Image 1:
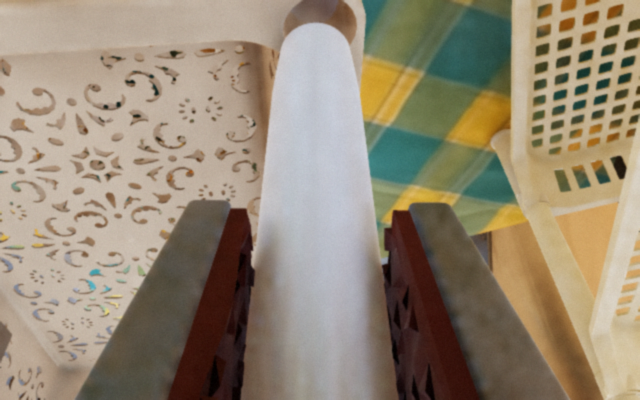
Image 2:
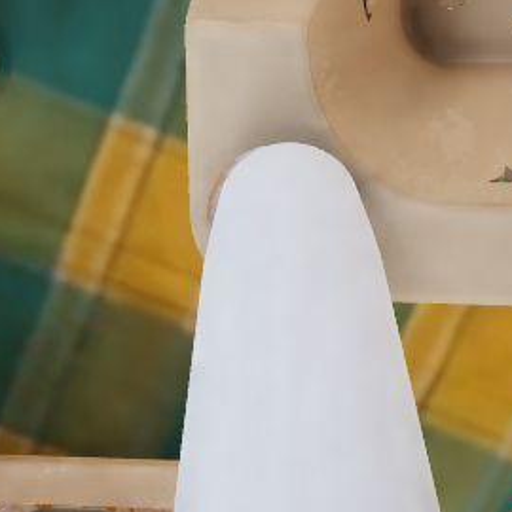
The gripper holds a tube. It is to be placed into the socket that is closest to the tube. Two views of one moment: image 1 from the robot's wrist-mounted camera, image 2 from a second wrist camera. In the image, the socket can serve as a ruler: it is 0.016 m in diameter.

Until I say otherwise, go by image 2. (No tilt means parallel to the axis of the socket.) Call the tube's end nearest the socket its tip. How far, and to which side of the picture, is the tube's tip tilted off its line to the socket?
6° to the left
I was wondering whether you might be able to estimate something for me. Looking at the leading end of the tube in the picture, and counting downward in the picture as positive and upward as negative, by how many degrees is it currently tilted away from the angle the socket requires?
-8°
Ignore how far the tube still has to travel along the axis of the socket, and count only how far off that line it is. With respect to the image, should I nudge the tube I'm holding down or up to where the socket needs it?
down
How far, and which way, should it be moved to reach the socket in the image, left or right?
1.7 mm left
